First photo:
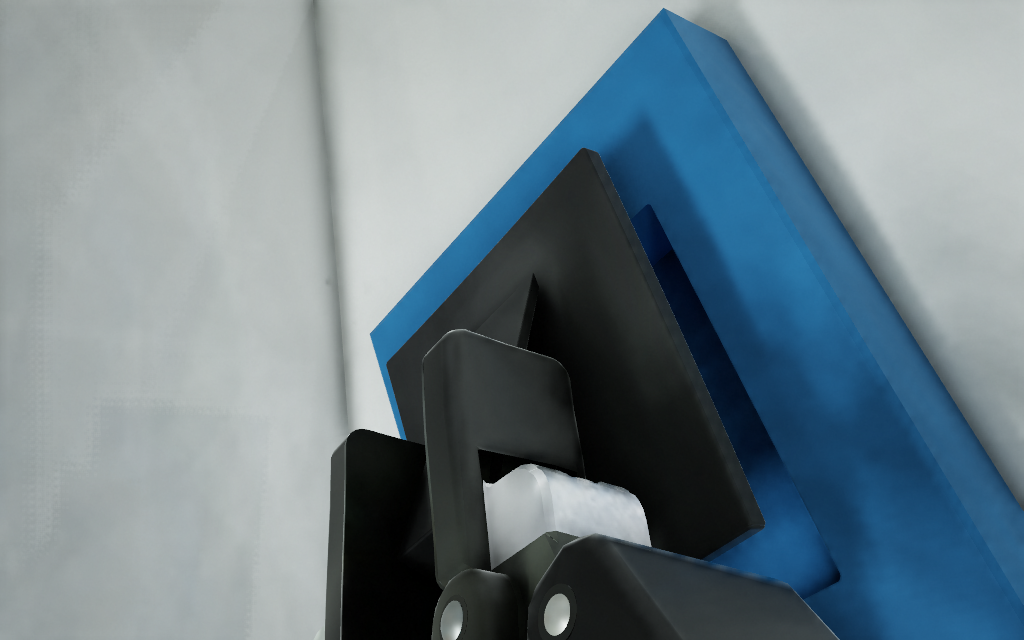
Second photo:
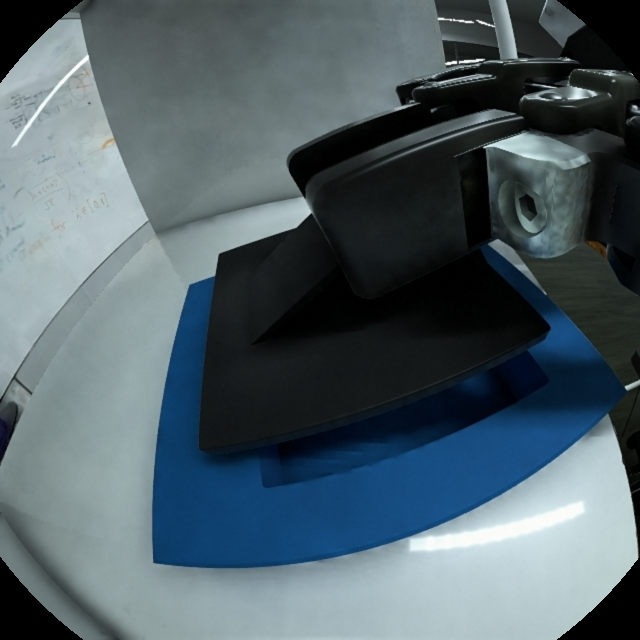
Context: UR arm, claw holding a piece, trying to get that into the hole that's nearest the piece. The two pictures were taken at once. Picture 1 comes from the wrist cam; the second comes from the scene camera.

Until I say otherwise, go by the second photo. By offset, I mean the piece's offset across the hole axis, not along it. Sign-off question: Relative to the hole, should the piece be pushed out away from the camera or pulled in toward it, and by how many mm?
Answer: In toward the camera, 2 mm

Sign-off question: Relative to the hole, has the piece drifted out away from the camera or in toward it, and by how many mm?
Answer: Out away from the camera, 2 mm

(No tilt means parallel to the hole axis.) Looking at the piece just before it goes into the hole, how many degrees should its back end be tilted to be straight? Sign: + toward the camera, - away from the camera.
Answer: -2°

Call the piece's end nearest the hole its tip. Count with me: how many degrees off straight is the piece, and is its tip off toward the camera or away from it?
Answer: 2 degrees, away from the camera.

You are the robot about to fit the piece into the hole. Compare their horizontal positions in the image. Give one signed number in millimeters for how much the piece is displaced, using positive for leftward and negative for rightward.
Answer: +7 mm

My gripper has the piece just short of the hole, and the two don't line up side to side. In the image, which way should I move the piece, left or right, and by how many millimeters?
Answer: Right, 7 mm

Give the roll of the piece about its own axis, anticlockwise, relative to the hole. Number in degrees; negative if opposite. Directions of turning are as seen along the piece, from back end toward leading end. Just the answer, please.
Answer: 0

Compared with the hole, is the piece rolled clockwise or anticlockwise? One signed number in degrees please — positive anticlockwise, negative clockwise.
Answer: 0

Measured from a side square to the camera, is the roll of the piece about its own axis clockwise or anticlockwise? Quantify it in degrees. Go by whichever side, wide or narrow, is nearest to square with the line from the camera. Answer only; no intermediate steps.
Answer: Anticlockwise, 8°

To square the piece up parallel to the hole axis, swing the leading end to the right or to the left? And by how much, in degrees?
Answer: Left, 2°

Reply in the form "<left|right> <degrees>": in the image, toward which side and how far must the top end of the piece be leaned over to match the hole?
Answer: right 2
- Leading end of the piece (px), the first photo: (545, 427)
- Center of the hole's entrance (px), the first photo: (596, 471)
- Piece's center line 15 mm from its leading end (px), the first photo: (475, 421)
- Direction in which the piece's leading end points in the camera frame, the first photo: [0.77, 0.13, 0.62]
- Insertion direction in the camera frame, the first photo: [0.74, 0.10, 0.66]
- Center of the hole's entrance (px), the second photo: (377, 327)
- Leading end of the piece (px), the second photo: (344, 289)
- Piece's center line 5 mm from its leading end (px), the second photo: (340, 273)
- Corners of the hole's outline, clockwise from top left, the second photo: (250, 290), (428, 243), (550, 381), (262, 488)
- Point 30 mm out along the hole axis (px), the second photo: (369, 222)
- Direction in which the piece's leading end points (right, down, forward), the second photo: [0.22, 0.67, 0.70]
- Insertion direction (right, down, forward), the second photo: [0.18, 0.71, 0.68]
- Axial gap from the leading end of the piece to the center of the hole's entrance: 13 mm
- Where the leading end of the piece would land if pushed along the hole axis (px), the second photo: (350, 325)
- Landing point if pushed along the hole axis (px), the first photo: (596, 429)

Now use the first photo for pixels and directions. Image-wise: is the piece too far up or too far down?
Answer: Too far up

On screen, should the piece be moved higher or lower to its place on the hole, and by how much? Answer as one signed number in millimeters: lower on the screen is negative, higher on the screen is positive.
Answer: -7 mm
